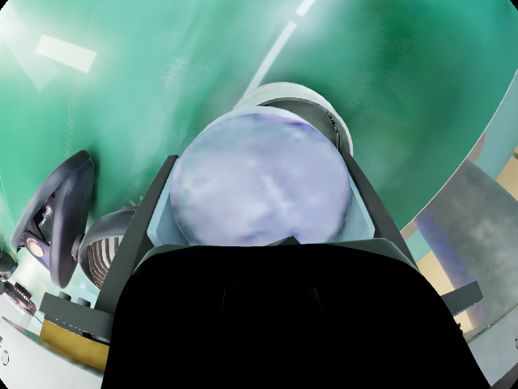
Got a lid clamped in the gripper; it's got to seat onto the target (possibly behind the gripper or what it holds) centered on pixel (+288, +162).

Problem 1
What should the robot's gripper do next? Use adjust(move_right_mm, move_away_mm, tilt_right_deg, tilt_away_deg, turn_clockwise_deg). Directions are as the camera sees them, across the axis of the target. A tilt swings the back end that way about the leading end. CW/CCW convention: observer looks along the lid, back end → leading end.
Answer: adjust(12.9, -4.2, -2, 4, 0)
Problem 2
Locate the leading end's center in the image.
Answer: (260, 183)
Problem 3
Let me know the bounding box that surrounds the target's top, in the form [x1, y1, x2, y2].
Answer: [220, 93, 352, 215]
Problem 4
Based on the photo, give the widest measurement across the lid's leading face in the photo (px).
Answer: 149
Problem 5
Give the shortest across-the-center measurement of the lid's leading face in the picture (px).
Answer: 134
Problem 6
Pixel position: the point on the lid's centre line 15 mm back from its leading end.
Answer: (261, 203)
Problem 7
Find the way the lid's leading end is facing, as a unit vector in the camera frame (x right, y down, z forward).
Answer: [-0.02, -0.49, 0.87]
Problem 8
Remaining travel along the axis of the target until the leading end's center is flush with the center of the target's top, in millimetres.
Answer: 8 mm
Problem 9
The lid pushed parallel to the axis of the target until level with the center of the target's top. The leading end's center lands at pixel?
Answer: (260, 174)
